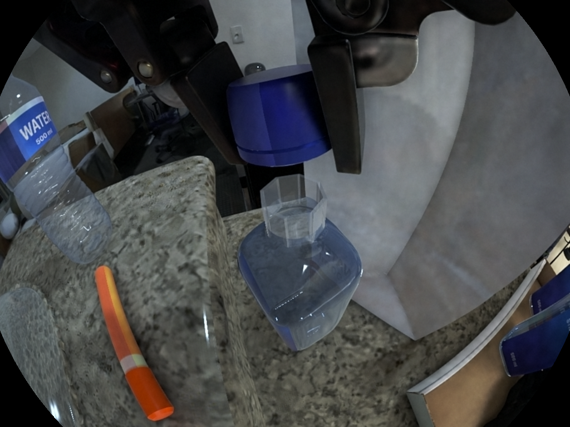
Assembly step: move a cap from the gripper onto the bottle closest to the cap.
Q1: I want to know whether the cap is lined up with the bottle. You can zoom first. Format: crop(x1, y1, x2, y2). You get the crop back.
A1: crop(140, 0, 420, 280)
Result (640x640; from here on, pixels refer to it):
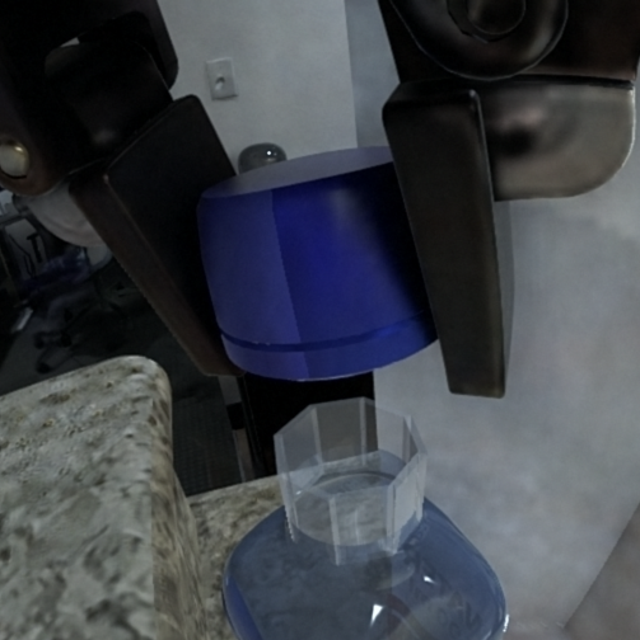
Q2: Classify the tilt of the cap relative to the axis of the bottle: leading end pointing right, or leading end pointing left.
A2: right
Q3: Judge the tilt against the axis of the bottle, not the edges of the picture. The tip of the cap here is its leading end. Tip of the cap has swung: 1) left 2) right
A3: 2
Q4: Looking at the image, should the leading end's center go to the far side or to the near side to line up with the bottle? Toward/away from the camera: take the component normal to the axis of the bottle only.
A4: far side
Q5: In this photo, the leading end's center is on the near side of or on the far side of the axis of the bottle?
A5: near side
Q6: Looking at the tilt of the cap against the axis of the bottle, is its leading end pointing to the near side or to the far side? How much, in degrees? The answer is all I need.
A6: 1° to the near side
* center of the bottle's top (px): [347, 442]
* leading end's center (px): [340, 320]
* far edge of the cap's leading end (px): [337, 279]
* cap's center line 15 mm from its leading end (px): [317, 215]
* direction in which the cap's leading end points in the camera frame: [0.19, 0.69, 0.70]
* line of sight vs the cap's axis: 64°
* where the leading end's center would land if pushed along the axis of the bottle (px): [349, 447]
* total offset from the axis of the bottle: 1.2 mm
